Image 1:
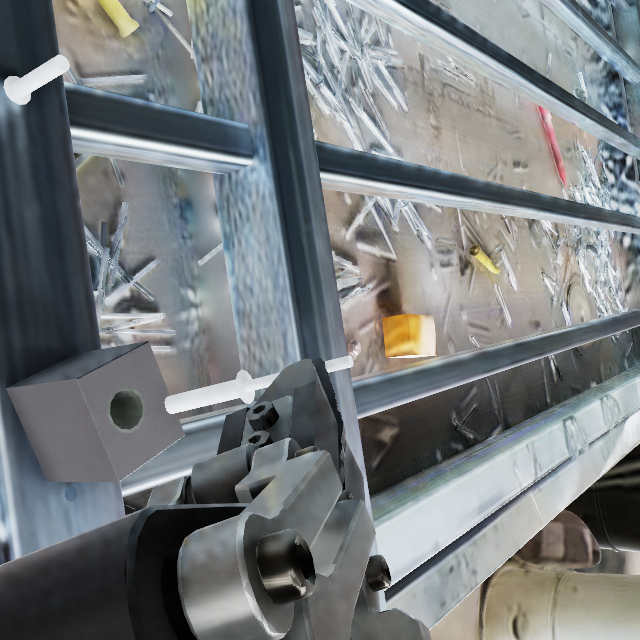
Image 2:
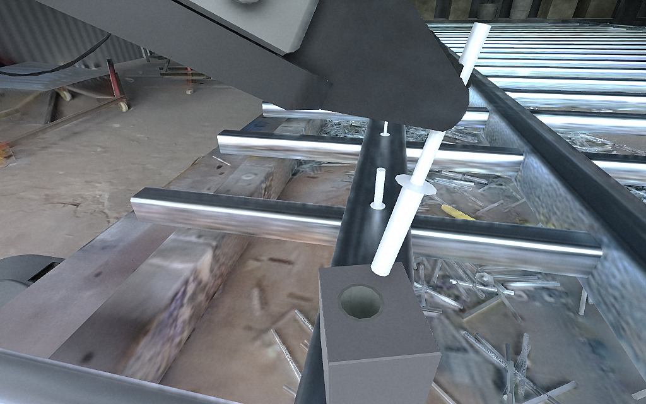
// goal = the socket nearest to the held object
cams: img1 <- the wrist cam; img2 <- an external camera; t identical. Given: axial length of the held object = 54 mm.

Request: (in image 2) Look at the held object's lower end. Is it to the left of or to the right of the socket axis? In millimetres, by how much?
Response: Right, 4.2 mm

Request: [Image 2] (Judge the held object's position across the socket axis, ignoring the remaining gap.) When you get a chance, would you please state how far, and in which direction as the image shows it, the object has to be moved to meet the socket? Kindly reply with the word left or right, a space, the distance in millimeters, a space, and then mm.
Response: left 4.2 mm

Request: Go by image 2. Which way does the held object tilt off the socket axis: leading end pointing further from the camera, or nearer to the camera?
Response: Nearer

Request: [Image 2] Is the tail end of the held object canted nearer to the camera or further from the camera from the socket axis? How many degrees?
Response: Further, 6°

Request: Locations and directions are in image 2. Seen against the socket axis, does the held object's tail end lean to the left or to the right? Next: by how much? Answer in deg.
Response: Right, 13°

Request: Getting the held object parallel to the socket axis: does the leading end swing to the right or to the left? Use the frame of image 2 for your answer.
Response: Right
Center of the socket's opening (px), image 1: (126, 409)
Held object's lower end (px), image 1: (170, 405)
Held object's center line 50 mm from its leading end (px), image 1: (335, 364)
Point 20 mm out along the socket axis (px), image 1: (175, 405)
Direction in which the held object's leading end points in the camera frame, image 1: [-0.89, 0.25, 0.39]
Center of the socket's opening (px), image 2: (360, 301)
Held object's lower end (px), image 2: (380, 269)
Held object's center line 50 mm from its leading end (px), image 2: (471, 51)
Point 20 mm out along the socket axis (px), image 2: (364, 245)
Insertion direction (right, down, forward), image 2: [0.02, 0.84, 0.54]
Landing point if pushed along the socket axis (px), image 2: (376, 304)
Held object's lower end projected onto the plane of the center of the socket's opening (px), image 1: (138, 407)

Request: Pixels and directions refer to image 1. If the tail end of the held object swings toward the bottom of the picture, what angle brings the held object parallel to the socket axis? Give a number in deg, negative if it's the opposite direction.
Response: 7

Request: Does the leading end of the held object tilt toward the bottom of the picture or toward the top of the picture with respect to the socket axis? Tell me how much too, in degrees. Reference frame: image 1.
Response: Down, 7°
